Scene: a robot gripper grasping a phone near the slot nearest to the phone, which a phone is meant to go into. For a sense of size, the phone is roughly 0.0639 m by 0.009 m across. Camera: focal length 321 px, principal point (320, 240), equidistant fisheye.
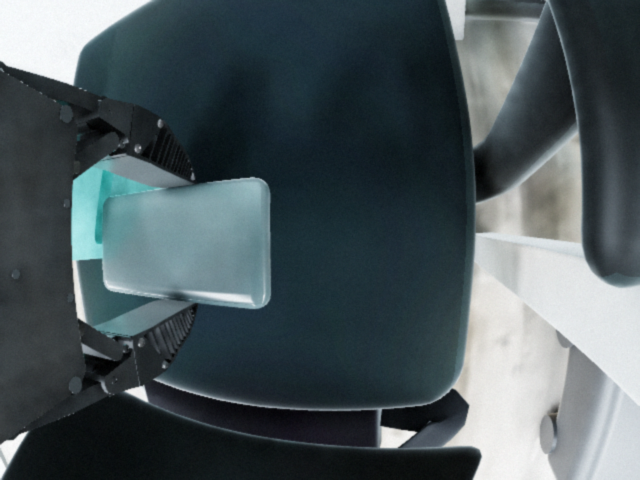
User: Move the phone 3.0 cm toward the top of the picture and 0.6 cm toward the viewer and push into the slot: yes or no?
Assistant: No. Tilt the phone's back end 12° toward the bottom of the picture, pivoting on its leading end. Then make that move, and push it straight in.
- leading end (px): (104, 243)
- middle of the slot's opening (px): (104, 198)
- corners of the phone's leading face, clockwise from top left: (101, 202), (108, 203), (109, 284), (102, 284)
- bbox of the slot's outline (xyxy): [94, 152, 115, 243]
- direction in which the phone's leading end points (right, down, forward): [-0.96, 0.01, 0.28]
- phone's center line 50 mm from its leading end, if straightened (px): (149, 260)
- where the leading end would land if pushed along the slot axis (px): (99, 241)
